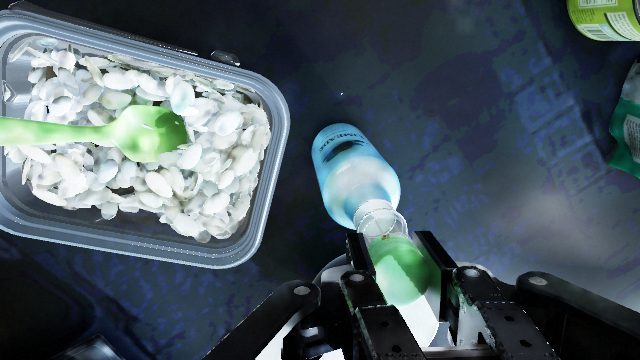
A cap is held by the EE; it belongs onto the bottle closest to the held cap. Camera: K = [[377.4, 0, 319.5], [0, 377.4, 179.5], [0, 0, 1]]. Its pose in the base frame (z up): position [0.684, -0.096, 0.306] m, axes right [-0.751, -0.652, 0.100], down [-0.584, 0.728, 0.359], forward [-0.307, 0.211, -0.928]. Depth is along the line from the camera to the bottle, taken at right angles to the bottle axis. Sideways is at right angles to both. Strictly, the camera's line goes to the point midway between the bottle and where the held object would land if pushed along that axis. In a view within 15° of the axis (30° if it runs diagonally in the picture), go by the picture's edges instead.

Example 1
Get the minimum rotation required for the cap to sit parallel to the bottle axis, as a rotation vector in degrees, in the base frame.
[-7, -11, 0]

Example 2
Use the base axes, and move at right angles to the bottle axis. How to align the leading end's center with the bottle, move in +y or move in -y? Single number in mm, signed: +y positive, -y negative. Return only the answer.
-3

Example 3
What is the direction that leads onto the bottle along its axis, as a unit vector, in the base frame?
[0.00, 0.00, -1.00]

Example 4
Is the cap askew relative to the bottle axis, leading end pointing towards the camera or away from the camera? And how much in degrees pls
away, 13°

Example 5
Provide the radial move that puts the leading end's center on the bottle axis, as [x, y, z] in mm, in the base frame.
[-0.9, -2.6, 0.0]
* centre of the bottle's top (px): (391, 251)
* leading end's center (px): (389, 261)
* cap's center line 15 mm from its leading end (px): (397, 275)
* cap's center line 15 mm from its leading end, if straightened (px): (399, 282)
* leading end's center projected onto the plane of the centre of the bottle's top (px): (386, 254)
